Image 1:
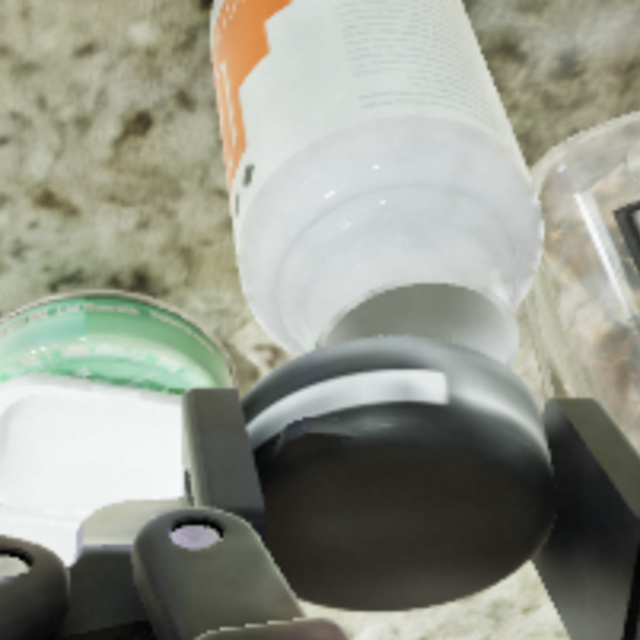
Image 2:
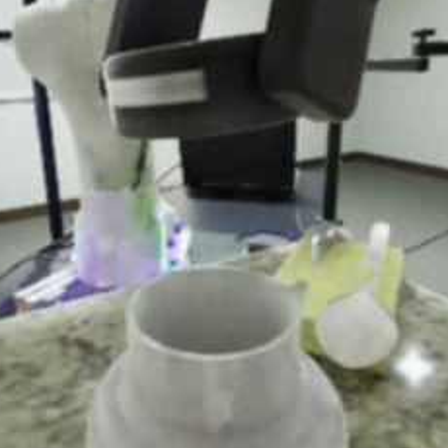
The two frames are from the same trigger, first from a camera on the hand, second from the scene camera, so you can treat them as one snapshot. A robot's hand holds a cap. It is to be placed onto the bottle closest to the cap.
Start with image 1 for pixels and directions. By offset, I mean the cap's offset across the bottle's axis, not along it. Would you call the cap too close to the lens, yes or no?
Yes
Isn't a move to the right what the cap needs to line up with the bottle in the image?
Yes
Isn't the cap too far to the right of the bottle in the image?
No
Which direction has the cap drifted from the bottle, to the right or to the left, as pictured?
It has drifted to the left.
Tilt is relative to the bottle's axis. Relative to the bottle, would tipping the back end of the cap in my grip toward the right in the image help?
Yes
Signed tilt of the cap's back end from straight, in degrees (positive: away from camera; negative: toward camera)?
+3°
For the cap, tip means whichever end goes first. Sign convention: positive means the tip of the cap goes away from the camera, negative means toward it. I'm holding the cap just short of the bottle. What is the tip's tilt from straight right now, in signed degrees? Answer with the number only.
-3
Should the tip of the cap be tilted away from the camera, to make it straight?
Yes
